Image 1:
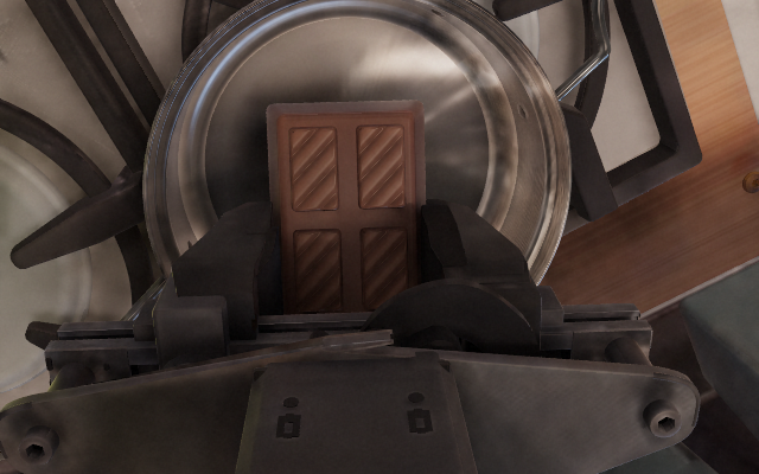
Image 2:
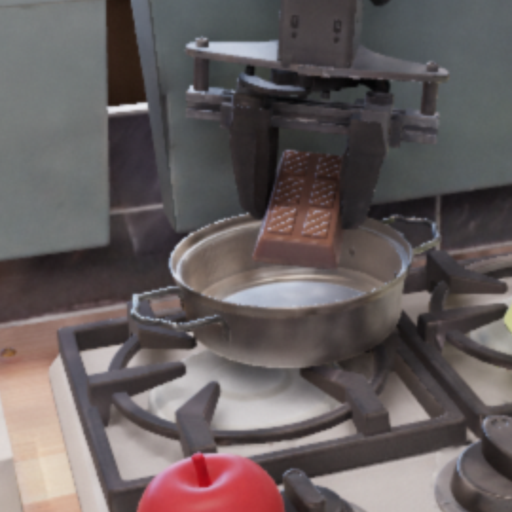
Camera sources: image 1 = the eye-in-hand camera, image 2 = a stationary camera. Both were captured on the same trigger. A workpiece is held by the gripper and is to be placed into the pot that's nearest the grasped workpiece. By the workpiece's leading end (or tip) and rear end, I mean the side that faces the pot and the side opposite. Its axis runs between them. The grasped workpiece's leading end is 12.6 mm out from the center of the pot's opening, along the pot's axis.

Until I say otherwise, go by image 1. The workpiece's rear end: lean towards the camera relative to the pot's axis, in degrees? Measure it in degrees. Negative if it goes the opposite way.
14
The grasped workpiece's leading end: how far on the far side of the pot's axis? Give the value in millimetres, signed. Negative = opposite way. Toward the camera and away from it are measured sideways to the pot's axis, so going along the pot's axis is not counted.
8
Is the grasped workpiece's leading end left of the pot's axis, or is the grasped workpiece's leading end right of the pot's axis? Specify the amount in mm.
left, 8 mm
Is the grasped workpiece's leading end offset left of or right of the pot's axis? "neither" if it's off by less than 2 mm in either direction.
left
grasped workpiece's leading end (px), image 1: (350, 260)
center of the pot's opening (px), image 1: (365, 197)
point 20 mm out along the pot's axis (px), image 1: (377, 225)
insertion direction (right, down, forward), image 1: [-0.14, -0.33, 0.93]
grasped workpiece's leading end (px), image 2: (306, 216)
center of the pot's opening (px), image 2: (291, 254)
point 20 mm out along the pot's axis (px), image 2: (289, 208)
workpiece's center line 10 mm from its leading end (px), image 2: (306, 196)
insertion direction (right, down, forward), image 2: [0.01, 0.88, 0.47]
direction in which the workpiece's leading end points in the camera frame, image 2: [-0.06, 0.75, 0.65]
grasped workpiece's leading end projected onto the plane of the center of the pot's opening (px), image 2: (307, 245)
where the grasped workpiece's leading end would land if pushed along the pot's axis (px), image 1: (344, 241)
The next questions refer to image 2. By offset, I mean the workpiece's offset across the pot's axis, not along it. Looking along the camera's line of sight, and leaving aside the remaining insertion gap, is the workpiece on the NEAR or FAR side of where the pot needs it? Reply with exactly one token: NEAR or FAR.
FAR
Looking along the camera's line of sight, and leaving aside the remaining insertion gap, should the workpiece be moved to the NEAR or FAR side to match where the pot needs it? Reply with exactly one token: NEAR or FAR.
NEAR
